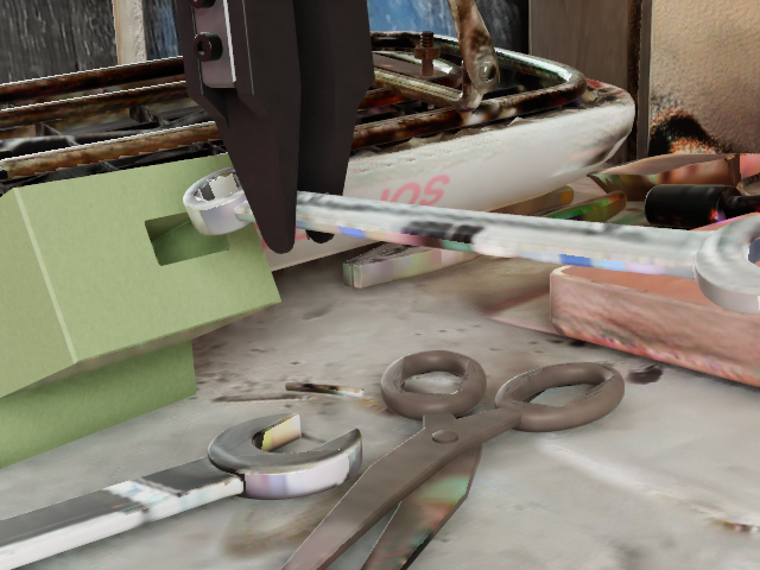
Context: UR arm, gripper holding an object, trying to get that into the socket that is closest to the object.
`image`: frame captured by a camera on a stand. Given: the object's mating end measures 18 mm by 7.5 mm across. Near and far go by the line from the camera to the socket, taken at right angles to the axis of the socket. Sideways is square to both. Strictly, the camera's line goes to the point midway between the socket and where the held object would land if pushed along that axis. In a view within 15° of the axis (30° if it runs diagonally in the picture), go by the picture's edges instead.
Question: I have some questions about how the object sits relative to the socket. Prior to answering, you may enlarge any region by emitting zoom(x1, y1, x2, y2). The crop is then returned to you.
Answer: zoom(40, 0, 490, 450)
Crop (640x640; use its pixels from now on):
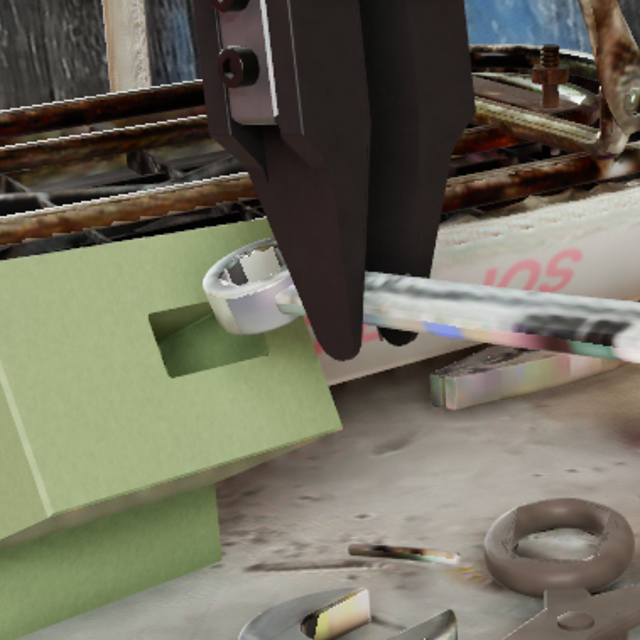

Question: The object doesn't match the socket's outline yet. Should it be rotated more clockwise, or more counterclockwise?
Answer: It should be rotated more clockwise.

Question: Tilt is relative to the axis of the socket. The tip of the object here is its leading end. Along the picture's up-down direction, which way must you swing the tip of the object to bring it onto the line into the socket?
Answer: Downward

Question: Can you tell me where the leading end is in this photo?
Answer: x=226, y=279

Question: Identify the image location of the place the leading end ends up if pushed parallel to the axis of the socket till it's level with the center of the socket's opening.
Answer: x=198, y=295

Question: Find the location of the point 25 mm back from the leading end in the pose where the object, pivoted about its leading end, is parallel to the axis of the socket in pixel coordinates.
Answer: x=320, y=226

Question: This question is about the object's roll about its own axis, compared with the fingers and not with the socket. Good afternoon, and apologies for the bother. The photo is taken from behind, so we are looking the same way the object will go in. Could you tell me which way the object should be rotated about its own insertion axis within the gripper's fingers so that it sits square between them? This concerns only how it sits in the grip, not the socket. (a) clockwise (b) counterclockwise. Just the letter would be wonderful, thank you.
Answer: a

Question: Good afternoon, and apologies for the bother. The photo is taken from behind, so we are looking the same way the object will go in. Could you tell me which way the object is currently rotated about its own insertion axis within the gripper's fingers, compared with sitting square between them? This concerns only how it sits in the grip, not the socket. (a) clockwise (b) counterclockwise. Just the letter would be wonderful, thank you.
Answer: b

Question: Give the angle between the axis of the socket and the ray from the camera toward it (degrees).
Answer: 39

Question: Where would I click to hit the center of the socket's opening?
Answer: x=210, y=334

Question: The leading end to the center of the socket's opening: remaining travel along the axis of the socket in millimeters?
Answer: 8.1 mm

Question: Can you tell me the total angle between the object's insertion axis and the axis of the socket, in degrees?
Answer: 24

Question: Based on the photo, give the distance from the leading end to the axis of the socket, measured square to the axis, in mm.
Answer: 6.7
